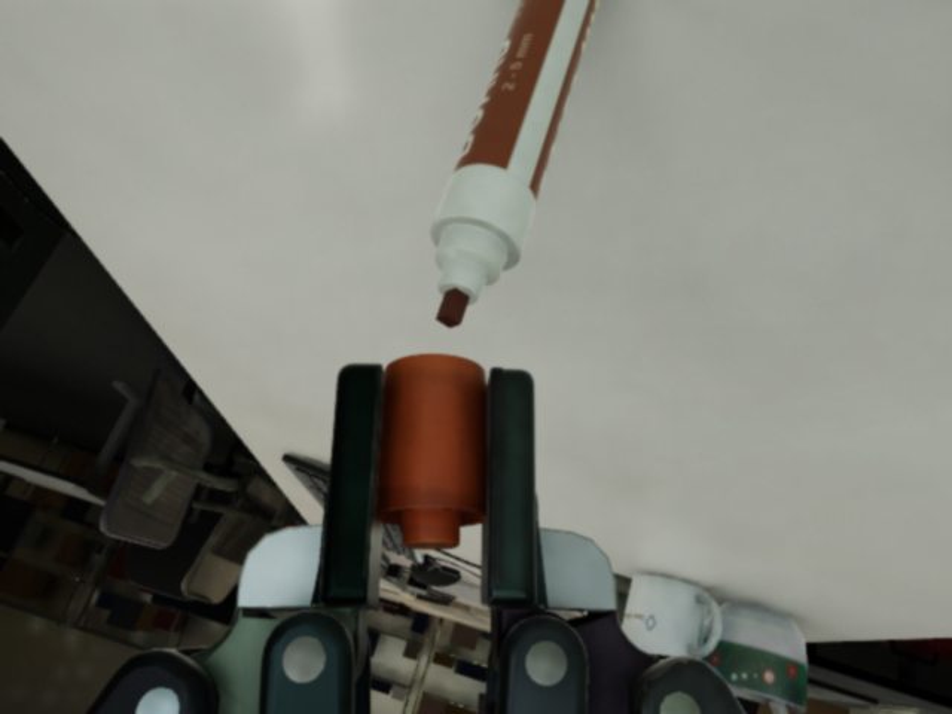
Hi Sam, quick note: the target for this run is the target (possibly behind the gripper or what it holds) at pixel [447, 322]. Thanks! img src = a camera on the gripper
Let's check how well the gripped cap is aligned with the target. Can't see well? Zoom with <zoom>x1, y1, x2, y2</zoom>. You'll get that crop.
<zoom>300, 260, 580, 540</zoom>
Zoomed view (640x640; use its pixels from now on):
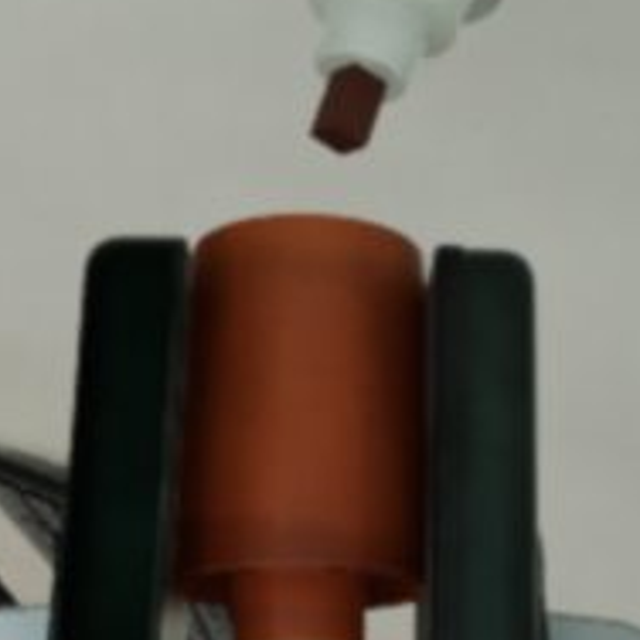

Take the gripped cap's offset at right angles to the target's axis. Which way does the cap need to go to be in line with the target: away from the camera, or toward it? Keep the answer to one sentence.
It needs to go toward the camera.

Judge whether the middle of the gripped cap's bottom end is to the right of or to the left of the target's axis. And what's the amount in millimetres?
Right, 0.8 mm

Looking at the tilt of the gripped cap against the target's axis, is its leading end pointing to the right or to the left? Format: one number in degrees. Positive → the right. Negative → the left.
-16

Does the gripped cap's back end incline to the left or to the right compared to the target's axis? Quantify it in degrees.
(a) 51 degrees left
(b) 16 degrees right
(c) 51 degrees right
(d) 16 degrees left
b
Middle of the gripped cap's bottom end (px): (308, 257)
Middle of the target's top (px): (337, 142)
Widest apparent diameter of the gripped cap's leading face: 234 px
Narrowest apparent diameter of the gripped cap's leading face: 85 px
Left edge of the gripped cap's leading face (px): (190, 249)
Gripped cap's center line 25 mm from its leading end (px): (300, 580)
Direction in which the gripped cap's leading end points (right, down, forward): [0.00, -0.92, 0.39]
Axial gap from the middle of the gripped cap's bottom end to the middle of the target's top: 8.5 mm
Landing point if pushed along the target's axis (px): (340, 164)
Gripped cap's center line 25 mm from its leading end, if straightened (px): (201, 564)
